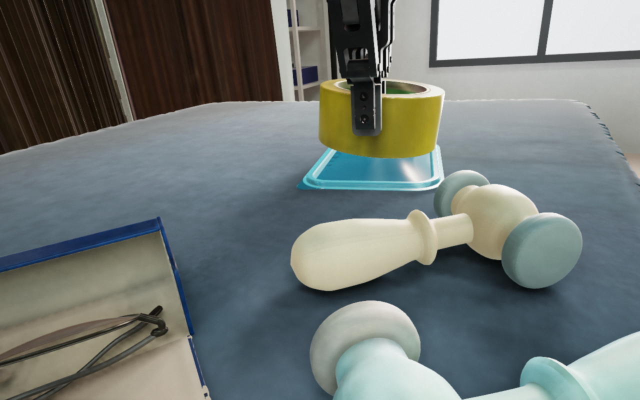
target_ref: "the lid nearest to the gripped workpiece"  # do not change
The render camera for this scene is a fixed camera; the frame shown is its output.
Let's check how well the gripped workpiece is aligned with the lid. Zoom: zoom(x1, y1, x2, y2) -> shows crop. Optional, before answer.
zoom(230, 10, 490, 270)
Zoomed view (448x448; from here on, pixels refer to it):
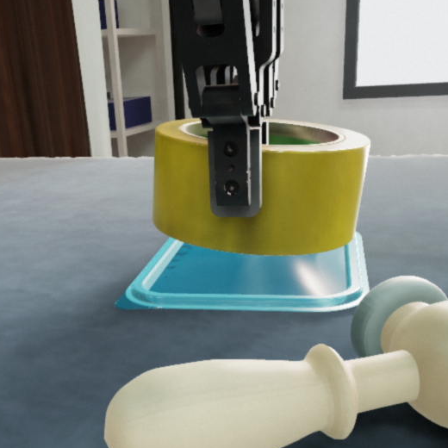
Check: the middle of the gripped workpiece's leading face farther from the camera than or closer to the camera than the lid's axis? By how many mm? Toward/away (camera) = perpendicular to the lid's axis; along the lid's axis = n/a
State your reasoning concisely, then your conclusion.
Lower end at [251, 223], lid at [253, 253]
Gap along the axis ≈ 17.1 mm
Pushed straight on, it lands at [252, 254]
Its miss has a component of 0.6 px closer to the camera
Scale that way ≈ 0.53 px/mm
Offset = 0.6 / 0.53 = 1.1 mm
=> 1.1 mm closer
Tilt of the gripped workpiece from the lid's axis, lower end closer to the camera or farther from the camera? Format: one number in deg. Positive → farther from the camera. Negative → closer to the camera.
2
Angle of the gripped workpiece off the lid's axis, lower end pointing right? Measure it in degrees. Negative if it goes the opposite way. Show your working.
Lower end at [251, 223]
10 mm back along its center line: [253, 205]
If it were straight, that would be at [251, 205]
The difference has a component of 2.1 px right
At about 1.9 px/mm, that's 2.1 / 1.9 = 1.1 mm
Its rear end leans asin(1.1 / 10) = 6° that way, so its lower end points left
=> -6
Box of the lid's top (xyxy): [120, 220, 365, 300]
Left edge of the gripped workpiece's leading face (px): [153, 216]
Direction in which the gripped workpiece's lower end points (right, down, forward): [-0.03, 0.90, 0.43]
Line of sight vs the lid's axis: 73°
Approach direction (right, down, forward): [0.07, 0.92, 0.39]
